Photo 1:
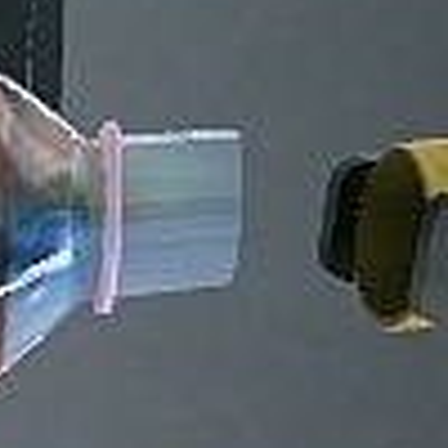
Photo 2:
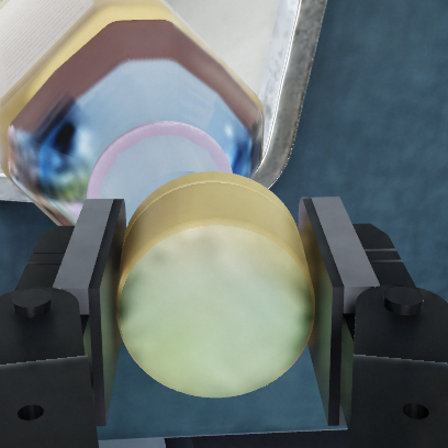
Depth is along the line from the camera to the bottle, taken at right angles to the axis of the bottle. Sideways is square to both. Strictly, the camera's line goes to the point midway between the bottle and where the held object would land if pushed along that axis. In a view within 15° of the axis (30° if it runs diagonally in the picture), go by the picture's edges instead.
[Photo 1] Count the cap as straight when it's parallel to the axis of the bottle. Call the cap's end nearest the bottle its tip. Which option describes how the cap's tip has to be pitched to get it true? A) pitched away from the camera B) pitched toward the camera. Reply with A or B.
A

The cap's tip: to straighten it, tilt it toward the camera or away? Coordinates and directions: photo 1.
Away, by 13°.

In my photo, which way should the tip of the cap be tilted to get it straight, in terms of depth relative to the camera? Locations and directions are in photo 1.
Away from the camera

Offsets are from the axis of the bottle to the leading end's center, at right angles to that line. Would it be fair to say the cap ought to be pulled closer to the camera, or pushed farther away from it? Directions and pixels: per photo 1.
pulled

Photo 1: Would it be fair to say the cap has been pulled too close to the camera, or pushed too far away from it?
pushed

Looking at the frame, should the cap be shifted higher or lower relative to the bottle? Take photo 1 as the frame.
Higher
